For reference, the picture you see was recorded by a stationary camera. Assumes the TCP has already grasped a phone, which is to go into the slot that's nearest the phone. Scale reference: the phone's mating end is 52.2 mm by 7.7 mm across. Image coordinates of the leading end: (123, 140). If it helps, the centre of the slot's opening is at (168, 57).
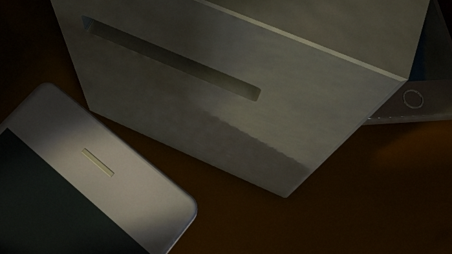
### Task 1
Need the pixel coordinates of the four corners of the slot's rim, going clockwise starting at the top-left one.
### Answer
(80, 13), (262, 88), (256, 102), (85, 30)
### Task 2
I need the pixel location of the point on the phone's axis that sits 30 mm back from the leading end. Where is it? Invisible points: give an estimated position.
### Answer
(39, 236)
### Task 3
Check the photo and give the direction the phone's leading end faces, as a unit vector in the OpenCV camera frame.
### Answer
[0.64, -0.72, 0.28]
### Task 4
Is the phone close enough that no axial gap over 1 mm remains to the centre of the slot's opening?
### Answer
no
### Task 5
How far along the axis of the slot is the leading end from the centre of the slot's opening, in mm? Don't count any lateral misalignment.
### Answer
26 mm
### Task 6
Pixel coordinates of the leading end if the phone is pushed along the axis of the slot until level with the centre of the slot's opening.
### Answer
(167, 58)
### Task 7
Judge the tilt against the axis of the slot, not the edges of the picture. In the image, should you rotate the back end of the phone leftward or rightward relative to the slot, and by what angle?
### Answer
Rightward, 14°
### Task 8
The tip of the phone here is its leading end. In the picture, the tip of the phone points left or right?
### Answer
right
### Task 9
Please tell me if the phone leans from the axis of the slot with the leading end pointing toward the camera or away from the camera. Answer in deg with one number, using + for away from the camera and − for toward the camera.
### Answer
-8
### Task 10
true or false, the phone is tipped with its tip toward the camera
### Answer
true
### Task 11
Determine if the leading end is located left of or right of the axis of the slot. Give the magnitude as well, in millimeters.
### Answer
0 mm
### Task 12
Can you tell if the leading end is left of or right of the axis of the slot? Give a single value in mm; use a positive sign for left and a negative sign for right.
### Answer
0
